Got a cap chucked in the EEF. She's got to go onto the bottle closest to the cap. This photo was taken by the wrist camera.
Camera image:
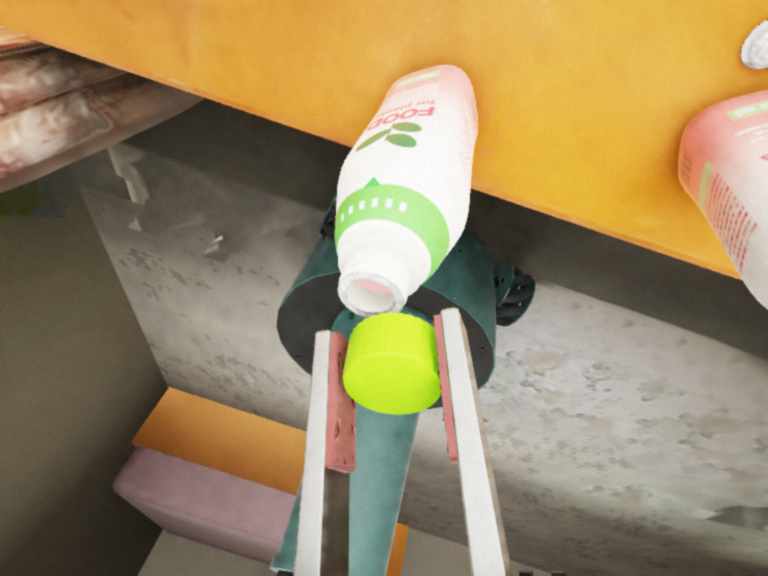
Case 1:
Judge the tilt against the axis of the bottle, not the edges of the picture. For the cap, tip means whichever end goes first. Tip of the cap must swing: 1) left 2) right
2
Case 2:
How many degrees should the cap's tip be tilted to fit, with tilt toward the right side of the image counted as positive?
6°
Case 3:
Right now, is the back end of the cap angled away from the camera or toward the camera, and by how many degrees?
Toward the camera, 8 degrees
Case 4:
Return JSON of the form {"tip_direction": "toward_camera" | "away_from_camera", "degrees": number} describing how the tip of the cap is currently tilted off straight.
{"tip_direction": "away_from_camera", "degrees": 8}
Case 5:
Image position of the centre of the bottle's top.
[370, 297]
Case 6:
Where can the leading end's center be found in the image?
[395, 346]
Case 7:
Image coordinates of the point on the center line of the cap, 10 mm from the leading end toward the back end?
[393, 370]
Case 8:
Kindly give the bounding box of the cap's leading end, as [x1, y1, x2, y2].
[349, 312, 443, 376]
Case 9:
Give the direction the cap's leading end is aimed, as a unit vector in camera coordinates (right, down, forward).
[0.10, -0.63, 0.77]
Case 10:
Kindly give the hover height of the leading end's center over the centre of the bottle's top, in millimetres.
18
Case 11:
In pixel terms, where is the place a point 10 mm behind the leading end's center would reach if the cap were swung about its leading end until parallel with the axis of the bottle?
[389, 372]
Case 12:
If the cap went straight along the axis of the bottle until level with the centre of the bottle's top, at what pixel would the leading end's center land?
[405, 307]
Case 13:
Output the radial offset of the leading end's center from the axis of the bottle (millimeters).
13
